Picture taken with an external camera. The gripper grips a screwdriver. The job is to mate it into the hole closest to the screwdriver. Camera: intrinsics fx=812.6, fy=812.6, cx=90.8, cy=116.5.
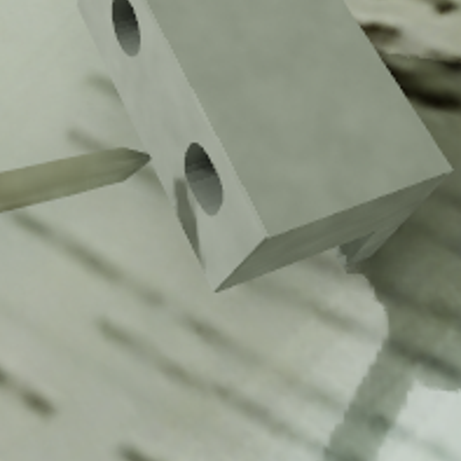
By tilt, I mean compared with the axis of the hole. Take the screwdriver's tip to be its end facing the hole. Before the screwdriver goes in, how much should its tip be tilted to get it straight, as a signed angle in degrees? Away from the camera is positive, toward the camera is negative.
-10°
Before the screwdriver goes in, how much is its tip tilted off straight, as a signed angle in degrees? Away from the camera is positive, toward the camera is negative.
+10°
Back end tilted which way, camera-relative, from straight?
Toward the camera.
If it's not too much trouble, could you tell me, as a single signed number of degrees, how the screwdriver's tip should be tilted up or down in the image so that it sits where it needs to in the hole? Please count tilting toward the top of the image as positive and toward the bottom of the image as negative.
+3°
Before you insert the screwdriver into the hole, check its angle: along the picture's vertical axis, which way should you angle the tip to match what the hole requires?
Up
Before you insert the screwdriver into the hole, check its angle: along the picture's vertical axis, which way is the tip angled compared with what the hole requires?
Down
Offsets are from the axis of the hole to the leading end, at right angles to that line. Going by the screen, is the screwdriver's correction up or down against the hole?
The correction is down on the screen.
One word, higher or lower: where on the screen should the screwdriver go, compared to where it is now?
lower
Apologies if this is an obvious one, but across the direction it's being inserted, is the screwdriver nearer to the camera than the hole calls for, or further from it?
further
